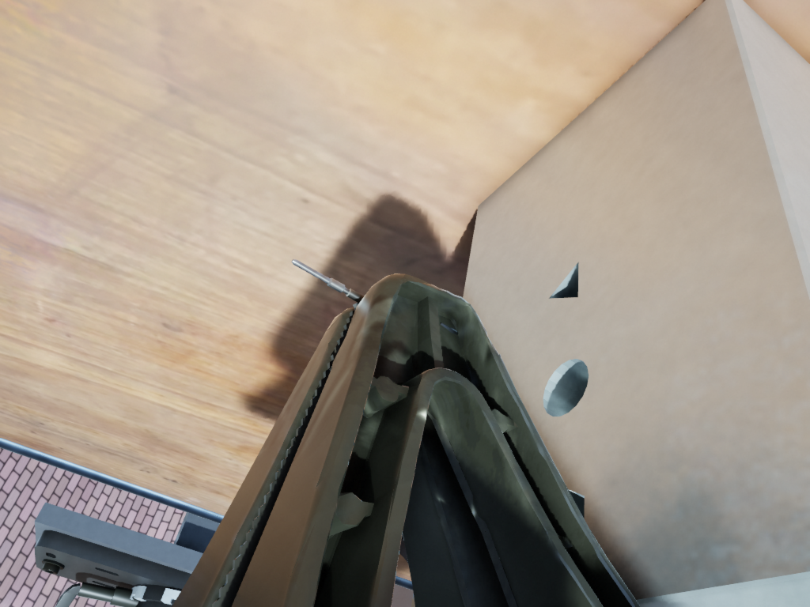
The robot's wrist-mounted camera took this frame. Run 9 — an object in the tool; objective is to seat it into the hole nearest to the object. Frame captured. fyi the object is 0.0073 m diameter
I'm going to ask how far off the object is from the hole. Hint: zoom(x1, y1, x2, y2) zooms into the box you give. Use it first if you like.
zoom(250, 130, 690, 570)
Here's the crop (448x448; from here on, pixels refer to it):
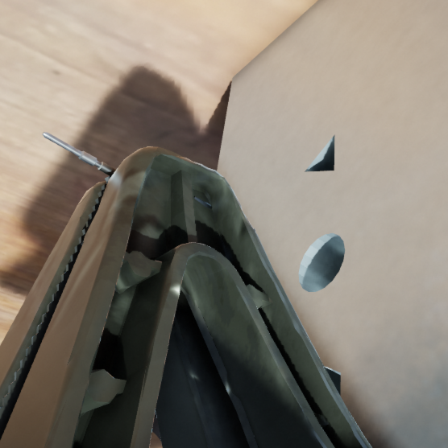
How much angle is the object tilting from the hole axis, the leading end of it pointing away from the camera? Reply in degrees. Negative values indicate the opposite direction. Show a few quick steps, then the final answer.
If it were straight, the object would be seen about 66° from end-on
It's seen about 60° from end-on
Its tail end leans 66 - 60 = 6° nearer to the camera, so its leading end points further from the camera
=> 6
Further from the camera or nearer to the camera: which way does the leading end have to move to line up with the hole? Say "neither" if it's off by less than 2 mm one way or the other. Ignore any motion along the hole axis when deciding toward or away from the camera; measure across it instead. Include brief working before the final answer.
Leading end at [199, 221], hole at [320, 262]
Gap along the axis ≈ 21.8 mm
Pushed straight in, it lands at [325, 291]
Its miss has a component of 18.3 px nearer to the camera
Scale that way ≈ 4.27 px/mm
Offset = 18.3 / 4.27 = 4.3 mm
=> further
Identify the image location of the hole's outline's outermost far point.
[304, 253]
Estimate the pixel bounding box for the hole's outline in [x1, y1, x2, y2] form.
[298, 233, 345, 292]
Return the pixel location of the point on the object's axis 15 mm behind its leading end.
[103, 167]
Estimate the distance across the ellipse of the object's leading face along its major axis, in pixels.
56
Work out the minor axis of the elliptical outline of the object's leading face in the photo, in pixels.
29
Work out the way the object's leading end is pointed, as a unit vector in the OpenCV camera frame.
[0.78, 0.46, 0.42]
